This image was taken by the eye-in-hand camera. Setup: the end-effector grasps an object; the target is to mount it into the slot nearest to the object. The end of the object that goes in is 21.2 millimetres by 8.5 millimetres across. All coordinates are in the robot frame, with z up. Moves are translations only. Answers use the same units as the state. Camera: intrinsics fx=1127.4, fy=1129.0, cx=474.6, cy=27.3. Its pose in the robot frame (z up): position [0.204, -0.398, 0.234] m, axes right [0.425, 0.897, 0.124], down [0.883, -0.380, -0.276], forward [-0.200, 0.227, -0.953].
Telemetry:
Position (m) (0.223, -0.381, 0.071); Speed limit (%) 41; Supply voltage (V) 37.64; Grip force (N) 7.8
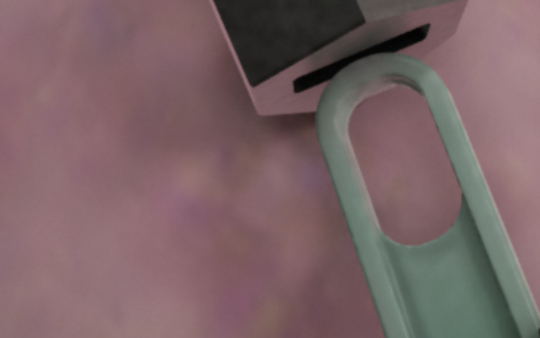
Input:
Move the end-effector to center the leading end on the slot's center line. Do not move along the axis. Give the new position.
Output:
(0.223, -0.381, 0.072)
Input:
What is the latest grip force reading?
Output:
7.8 N
